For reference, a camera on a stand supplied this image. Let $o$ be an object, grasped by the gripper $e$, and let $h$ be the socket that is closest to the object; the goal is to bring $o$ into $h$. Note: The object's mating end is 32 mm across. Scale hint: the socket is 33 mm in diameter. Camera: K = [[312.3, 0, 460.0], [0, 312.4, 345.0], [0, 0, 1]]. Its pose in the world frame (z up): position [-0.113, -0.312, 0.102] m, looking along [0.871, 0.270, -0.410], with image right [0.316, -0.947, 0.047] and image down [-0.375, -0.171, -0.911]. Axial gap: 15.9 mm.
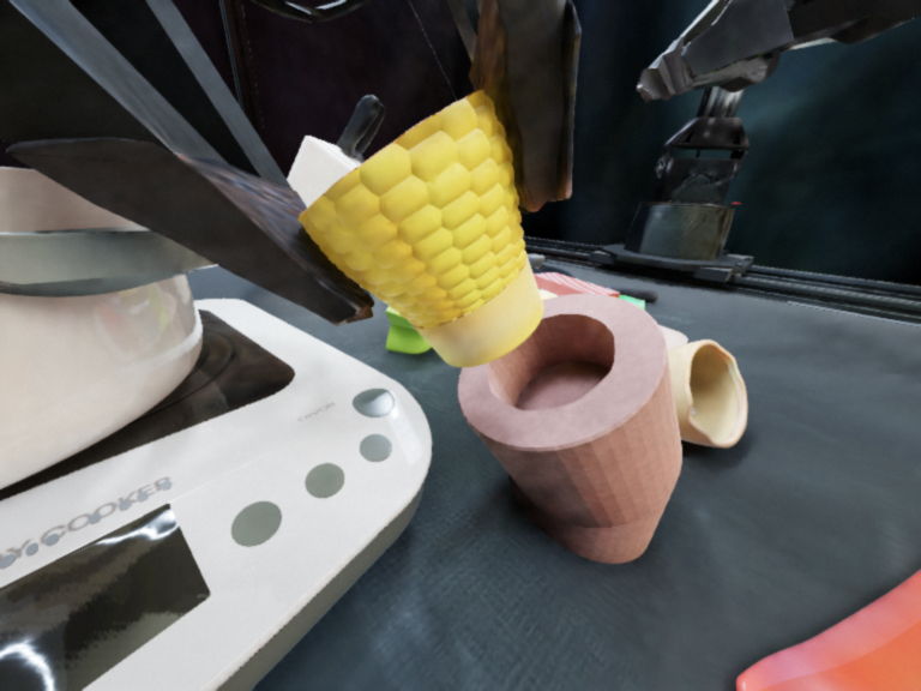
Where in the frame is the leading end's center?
[490, 329]
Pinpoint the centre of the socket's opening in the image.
[545, 356]
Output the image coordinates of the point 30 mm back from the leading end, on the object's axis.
[418, 207]
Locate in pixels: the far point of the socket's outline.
[526, 324]
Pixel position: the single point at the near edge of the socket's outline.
[573, 402]
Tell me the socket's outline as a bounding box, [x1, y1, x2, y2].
[487, 313, 614, 410]
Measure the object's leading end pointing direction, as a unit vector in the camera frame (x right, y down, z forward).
[0.50, 0.74, 0.46]
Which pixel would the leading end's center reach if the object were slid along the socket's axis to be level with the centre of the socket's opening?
[516, 373]
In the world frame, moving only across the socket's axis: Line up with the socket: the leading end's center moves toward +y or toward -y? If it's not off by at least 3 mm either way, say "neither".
-y
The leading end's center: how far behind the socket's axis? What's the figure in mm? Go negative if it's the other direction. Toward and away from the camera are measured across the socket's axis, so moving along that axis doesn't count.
-0.8
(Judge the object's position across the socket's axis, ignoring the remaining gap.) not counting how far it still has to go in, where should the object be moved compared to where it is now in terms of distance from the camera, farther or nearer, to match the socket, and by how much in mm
farther, 0.8 mm
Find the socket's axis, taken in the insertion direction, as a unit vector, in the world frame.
[0.36, -0.41, -0.84]
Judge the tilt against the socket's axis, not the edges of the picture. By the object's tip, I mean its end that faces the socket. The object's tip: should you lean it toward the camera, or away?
away
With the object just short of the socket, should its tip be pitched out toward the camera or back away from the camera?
Back away from the camera
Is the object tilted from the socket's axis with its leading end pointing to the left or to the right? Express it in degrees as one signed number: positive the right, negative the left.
+1
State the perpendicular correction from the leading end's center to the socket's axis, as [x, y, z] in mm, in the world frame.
[3.3, -6.5, 4.7]
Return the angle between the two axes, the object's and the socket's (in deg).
6°
